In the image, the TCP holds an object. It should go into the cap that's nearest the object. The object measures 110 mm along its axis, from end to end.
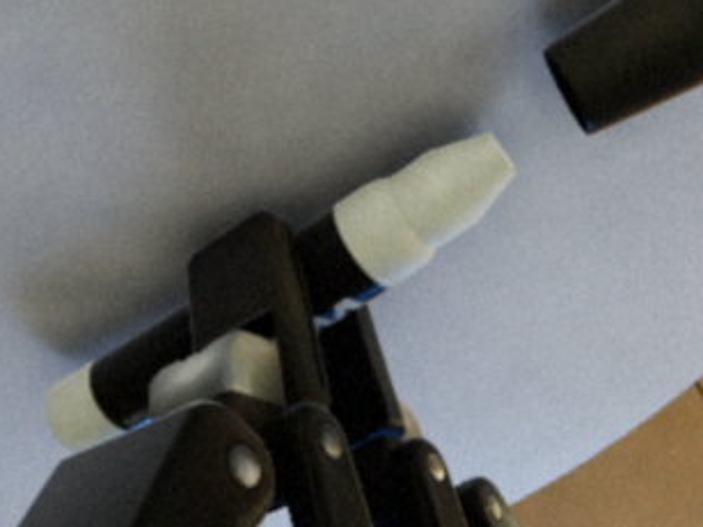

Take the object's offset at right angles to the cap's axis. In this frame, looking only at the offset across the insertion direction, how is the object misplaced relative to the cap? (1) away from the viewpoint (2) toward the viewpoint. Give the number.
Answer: 1
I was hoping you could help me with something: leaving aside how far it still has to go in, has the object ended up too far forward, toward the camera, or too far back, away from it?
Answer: back
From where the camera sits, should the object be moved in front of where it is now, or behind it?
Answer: in front
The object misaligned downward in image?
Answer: Yes
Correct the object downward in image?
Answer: No
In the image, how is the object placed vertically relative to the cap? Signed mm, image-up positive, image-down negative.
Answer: -3.8 mm
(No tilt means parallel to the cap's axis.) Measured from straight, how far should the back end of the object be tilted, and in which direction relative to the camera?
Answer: 3°, toward the camera
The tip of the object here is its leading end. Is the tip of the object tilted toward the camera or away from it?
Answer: toward
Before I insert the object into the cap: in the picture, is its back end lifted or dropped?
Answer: Dropped
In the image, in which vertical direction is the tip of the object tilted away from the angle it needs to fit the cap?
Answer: Up
